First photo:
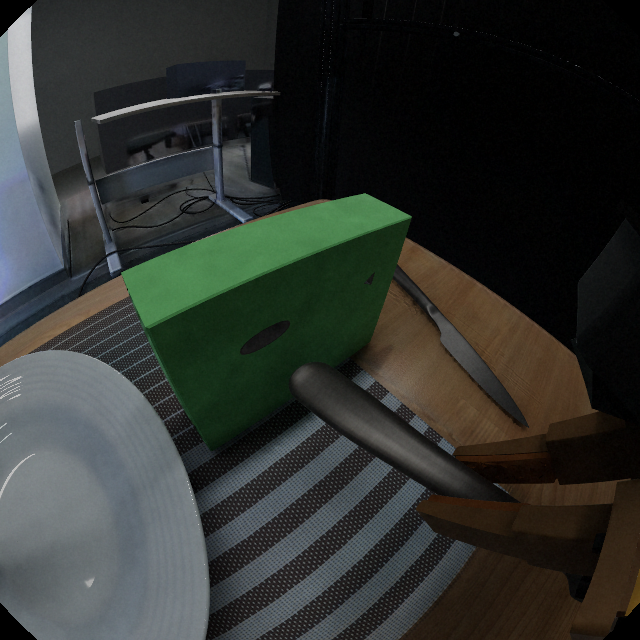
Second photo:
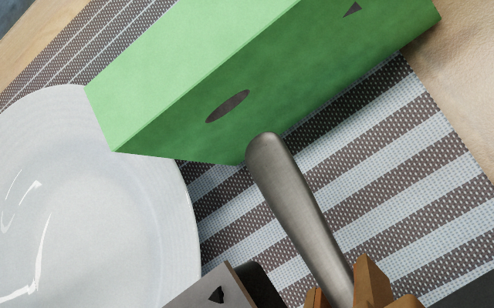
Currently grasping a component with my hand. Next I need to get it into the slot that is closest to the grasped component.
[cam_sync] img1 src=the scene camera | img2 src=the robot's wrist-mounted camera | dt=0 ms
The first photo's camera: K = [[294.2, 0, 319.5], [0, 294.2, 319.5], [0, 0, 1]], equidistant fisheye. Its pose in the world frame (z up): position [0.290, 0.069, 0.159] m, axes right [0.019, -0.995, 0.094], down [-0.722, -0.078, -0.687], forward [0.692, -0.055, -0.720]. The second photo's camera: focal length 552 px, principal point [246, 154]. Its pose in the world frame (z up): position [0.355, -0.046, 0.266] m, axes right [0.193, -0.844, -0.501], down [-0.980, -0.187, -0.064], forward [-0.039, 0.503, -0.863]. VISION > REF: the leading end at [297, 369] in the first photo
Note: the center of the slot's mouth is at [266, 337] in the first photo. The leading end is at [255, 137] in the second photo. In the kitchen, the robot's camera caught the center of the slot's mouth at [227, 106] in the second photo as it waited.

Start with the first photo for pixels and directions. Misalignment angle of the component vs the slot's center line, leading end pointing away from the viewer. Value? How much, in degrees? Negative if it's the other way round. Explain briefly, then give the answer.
If it were straight, the component would be seen about 66° from end-on
It's seen about 61° from end-on
Its rear end leans 66 - 61 = 5° toward the viewer, so its leading end points away from the viewer
=> 5

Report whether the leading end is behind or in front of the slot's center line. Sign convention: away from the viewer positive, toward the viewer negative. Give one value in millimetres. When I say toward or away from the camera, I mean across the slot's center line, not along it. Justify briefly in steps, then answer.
The first photo: leading end at [297, 369], slot at [266, 337]
The second photo: leading end at [255, 137], slot at [227, 106]
Let g be the gap along the axis, d the offset away from the first photo's camera, and s the offset to the right in the first photo
s ≈ 0.2 mm
In the first photo it looks 17.3 mm out along the axis: 0.84 g + 0.54 d = 17.3
In the second photo it looks 4.5 mm across the axis (right is positive): 0.75 d + 0.66 s = 4.5
Solving: g = 16.9 mm, d = 5.8 mm
=> 5.8

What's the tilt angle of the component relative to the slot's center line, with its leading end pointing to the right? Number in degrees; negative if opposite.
-6
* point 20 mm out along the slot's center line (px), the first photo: [298, 370]
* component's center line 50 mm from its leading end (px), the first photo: [405, 449]
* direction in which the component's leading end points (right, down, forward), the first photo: [-0.72, -0.46, 0.52]
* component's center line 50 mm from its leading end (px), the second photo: [312, 238]
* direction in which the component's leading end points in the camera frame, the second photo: [-0.42, -0.79, 0.45]
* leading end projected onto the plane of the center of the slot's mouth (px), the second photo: [238, 104]
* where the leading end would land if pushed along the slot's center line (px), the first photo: [271, 342]

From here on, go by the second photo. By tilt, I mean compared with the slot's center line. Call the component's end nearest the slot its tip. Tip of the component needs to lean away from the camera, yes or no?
No

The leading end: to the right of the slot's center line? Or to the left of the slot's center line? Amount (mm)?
right, 4.5 mm
